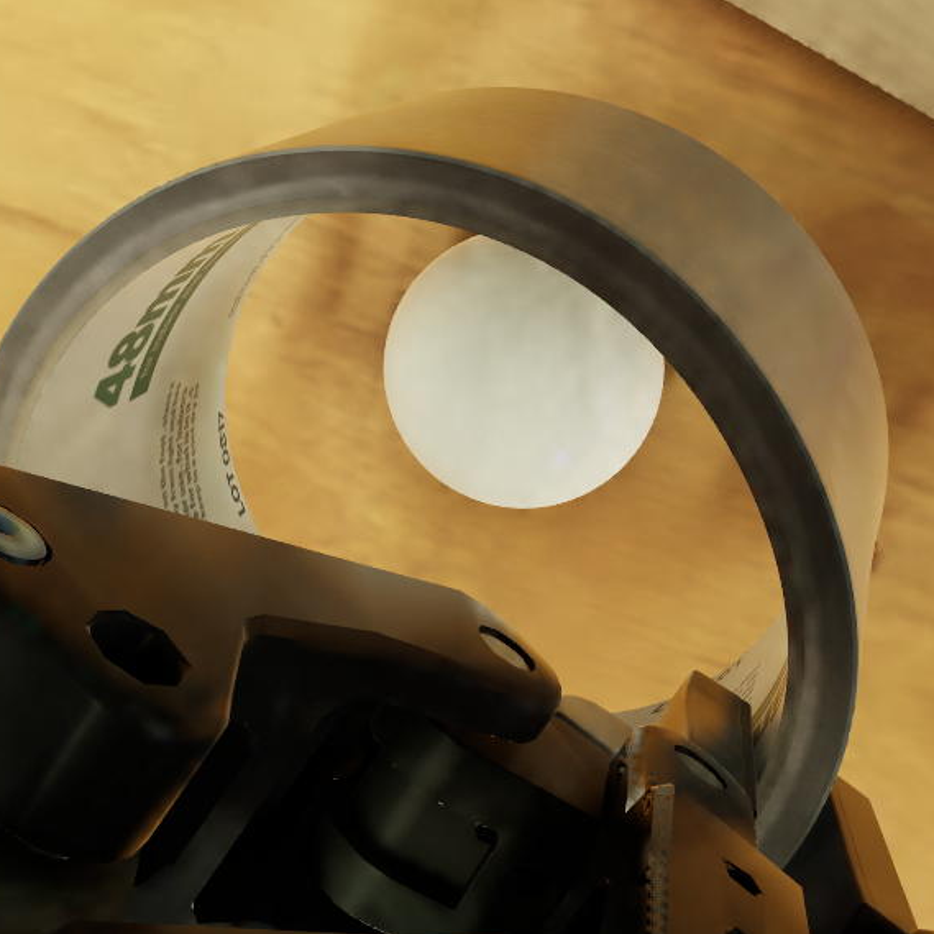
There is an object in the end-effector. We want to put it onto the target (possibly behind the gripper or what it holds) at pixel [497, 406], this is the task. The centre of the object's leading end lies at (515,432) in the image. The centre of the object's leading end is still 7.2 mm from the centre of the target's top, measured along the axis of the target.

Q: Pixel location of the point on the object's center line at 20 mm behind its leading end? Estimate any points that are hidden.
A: (464,488)

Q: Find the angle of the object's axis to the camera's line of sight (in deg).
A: 25

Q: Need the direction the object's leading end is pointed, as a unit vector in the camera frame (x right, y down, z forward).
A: [0.25, -0.21, 0.94]

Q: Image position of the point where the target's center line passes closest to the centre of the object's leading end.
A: (485,423)

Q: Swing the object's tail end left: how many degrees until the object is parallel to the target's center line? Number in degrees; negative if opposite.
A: -6

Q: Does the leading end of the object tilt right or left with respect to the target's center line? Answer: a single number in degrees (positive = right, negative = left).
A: +6

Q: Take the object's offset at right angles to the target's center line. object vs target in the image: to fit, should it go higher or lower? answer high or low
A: high

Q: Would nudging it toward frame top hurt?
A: No

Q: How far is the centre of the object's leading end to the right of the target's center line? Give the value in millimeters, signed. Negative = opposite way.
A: +4

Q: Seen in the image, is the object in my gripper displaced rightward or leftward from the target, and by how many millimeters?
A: Rightward, 4 mm

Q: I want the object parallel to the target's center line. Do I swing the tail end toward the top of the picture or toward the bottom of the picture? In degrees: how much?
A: 1 degree up

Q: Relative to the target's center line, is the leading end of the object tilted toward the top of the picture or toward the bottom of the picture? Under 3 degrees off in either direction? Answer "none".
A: none
